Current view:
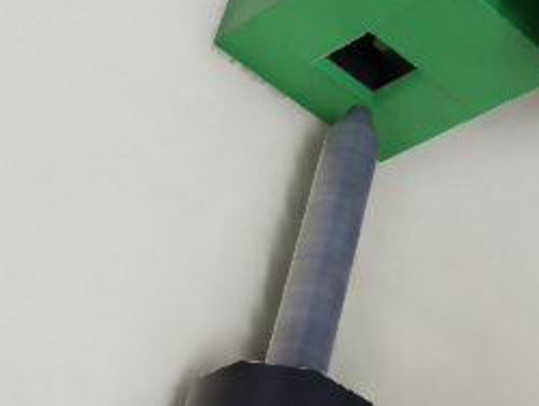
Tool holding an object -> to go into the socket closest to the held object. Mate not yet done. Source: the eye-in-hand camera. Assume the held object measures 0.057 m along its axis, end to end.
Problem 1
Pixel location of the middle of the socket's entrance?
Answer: (369, 67)
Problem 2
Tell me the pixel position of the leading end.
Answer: (361, 109)
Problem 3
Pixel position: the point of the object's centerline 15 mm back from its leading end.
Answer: (326, 248)
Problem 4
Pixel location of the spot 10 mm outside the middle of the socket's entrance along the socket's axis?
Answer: (347, 154)
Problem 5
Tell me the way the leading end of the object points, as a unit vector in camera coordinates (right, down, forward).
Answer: [0.13, -0.72, 0.68]
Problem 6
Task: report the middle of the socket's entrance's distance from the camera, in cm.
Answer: 12.4 cm
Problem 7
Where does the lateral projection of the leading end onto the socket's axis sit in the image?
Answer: (364, 89)
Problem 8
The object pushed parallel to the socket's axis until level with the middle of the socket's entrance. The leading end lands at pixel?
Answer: (366, 87)
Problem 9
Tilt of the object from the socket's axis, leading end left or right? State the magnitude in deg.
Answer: 0.5° left
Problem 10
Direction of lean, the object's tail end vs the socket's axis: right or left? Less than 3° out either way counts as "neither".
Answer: neither
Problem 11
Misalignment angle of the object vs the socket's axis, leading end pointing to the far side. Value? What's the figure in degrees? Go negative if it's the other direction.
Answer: -0.4
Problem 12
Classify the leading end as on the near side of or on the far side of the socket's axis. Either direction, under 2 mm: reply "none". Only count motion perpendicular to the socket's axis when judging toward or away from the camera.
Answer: far side
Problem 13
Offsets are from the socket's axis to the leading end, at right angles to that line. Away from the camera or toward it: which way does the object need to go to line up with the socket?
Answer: toward
